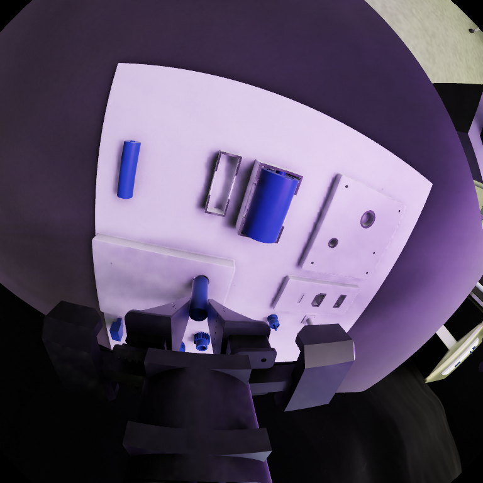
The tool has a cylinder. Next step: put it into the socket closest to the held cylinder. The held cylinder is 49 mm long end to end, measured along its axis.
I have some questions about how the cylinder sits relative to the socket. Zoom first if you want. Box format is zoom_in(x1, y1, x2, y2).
zoom_in(160, 240, 260, 340)
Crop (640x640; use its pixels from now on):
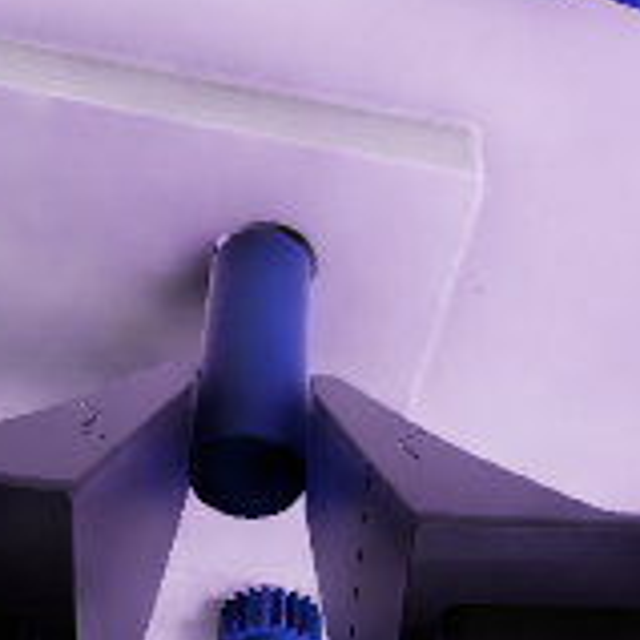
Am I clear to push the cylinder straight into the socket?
No. Swing the cylinder's tail end 4 degrees further from the camera, pivoting on its leading end. Shift the cylinder 0.6 mm further from the camera. Then slide it straight in.
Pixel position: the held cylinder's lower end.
(261, 268)
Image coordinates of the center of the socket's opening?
(264, 264)
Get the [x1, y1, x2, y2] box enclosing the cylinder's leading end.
[212, 227, 310, 307]
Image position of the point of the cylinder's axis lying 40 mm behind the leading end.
(250, 434)
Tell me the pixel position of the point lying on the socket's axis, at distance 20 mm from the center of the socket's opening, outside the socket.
(260, 347)
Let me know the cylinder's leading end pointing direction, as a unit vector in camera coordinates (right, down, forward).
[-0.12, -0.41, 0.90]
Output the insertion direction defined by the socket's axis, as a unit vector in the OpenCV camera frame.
[-0.12, -0.47, 0.87]
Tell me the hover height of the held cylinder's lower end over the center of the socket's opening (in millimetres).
1.7 mm
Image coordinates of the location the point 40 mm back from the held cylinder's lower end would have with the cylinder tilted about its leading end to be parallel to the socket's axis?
(253, 449)
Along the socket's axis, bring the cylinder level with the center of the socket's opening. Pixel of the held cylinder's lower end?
(261, 261)
